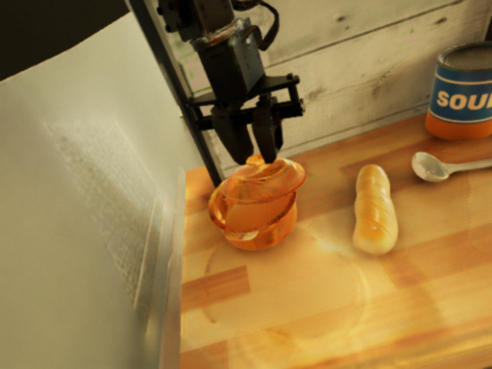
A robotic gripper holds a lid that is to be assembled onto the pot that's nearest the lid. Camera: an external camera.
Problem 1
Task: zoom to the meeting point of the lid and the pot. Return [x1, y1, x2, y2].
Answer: [160, 100, 350, 290]
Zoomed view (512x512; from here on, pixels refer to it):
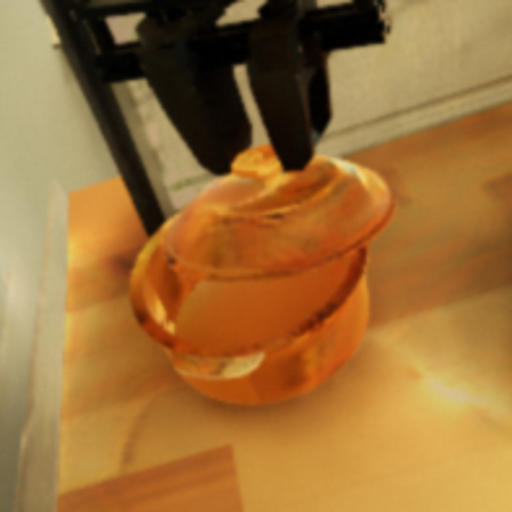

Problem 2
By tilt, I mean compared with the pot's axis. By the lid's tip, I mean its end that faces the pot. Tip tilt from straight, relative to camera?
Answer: 14° toward the camera.

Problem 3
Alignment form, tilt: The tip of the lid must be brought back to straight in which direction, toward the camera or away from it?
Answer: The tip must be brought back 14° away from the camera.

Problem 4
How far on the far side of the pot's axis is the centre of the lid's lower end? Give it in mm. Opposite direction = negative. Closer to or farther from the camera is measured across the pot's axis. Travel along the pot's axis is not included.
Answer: +0.3

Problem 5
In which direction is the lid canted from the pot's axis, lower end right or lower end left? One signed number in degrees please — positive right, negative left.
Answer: -3

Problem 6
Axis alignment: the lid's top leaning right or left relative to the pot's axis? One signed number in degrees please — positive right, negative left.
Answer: +3
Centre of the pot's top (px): (245,258)
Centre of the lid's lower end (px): (277,217)
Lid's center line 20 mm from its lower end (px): (263,167)
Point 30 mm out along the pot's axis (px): (222,197)
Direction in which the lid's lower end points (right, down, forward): [0.26, 0.86, 0.44]
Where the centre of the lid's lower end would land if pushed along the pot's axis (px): (285,244)
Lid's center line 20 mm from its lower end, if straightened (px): (263,174)
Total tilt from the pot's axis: 14 degrees
